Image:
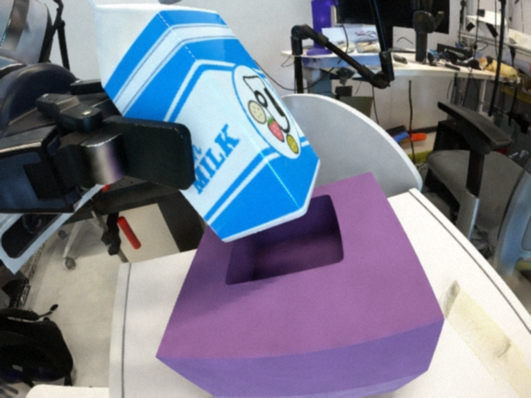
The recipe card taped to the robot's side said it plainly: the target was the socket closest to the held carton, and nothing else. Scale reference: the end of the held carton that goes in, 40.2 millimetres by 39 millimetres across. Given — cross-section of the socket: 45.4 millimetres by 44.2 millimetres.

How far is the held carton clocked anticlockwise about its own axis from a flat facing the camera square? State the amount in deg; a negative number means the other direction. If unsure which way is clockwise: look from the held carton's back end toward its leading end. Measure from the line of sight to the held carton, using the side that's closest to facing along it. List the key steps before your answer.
Across its leading end, its midline runs from (241, 216) to (316, 185)
Square to the camera, that would run from (237, 229) to (313, 174)
So it's rolled about 33° clockwise
Answer: -33
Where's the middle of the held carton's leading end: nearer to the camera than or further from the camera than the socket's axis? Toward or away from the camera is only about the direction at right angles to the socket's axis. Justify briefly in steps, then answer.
Leading end at (275, 202), socket at (283, 234)
Gap along the axis ≈ 11.0 mm
Pushed straight in, it lands at (284, 223)
Its miss has a component of 10.3 px further from the camera
Scale that way ≈ 1.38 px/mm
Offset = 10.3 / 1.38 = 7.5 mm
Answer: further
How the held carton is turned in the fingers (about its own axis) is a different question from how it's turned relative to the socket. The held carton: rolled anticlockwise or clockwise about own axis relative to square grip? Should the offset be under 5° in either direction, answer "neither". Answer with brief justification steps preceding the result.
Across its leading end, its midline runs from (241, 216) to (316, 185)
Square in the fingers, that would run from (241, 216) to (316, 185)
So it's rolled about 0°
Answer: neither
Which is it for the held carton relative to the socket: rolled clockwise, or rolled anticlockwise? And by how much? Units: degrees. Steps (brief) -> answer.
Across its leading end, its midline runs from (241, 216) to (316, 185)
Matched to the socket, that would run from (238, 222) to (316, 179)
So it's rolled about 13° clockwise
Answer: clockwise, 13°
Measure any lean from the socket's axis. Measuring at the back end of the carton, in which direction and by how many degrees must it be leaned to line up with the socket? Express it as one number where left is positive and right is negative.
-12°
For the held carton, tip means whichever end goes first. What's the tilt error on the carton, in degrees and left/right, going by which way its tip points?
12° right
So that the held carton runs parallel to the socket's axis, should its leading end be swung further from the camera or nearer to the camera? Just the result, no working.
further
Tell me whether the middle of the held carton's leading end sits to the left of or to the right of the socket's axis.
right
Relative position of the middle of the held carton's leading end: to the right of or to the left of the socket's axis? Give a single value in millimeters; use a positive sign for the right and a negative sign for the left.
2.5
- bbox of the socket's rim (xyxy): [222, 192, 347, 286]
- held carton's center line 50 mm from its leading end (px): (200, 99)
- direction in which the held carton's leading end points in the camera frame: [0.56, 0.76, 0.33]
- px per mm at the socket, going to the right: 2.5
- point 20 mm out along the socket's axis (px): (265, 194)
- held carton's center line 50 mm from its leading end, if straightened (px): (224, 84)
